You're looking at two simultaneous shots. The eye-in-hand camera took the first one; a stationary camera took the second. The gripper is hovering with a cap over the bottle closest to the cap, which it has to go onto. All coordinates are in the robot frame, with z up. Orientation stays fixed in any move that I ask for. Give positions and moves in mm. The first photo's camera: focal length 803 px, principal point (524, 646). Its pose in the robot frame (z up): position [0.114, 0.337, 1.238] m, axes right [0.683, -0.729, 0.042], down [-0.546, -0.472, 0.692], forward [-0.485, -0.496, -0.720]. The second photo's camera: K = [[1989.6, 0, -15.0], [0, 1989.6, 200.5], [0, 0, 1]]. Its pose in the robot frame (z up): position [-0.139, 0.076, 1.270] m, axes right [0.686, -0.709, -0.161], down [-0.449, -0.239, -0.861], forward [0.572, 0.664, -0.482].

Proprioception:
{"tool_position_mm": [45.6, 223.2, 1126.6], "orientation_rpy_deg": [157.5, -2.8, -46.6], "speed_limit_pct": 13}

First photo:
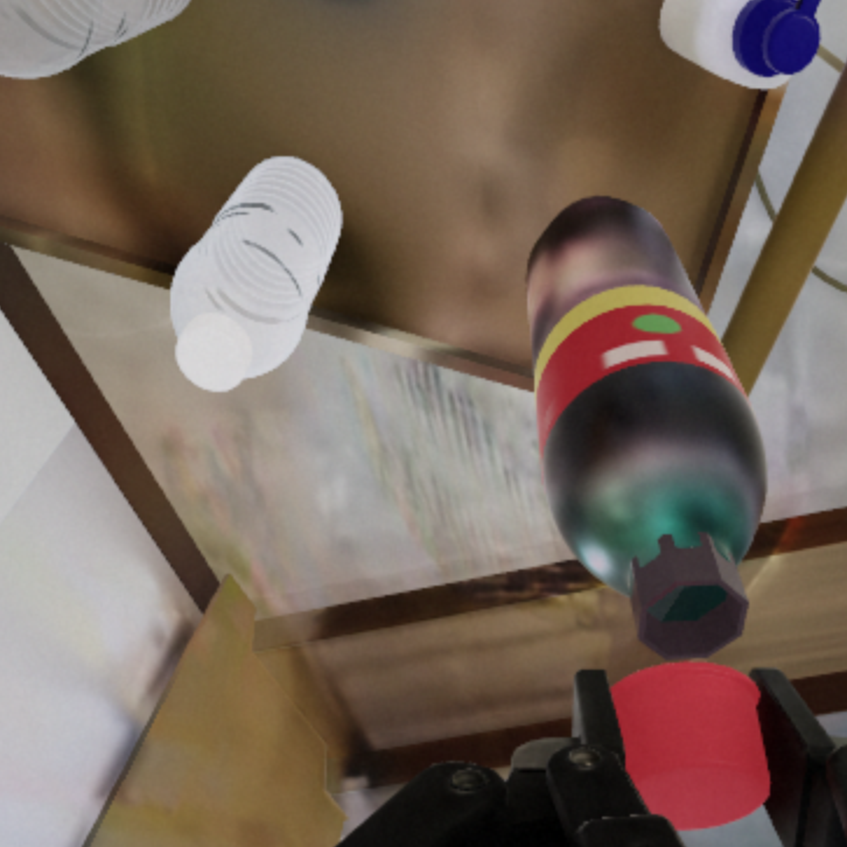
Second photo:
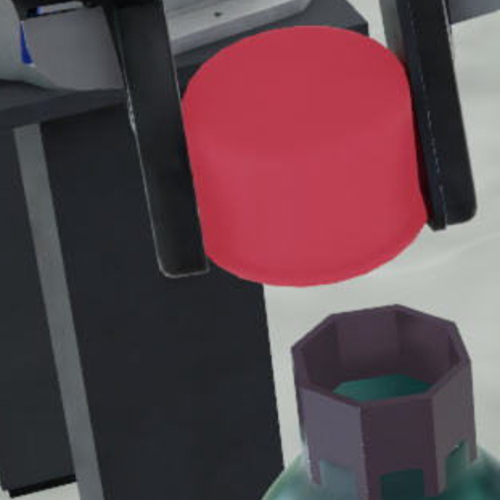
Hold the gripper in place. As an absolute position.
[45.6, 223.2, 1126.6]
